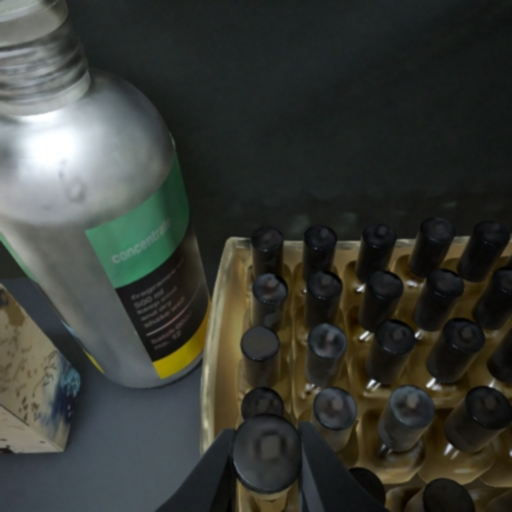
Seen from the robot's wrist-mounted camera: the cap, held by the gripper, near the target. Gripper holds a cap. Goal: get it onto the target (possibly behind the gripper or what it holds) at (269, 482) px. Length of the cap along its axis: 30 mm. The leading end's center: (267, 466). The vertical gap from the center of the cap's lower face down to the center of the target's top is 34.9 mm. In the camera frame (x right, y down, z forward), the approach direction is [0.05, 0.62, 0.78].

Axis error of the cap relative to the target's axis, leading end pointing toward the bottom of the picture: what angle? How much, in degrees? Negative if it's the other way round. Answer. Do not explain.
-8
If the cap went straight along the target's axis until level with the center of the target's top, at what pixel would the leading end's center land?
(270, 494)
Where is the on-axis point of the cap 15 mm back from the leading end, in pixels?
(267, 459)
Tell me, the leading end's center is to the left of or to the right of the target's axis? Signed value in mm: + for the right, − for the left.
0
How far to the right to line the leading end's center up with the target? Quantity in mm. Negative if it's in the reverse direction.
0
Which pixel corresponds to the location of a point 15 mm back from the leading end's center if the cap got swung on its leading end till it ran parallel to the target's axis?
(265, 449)
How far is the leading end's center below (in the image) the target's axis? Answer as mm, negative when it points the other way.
3
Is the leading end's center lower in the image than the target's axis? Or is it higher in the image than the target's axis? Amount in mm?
3 mm lower
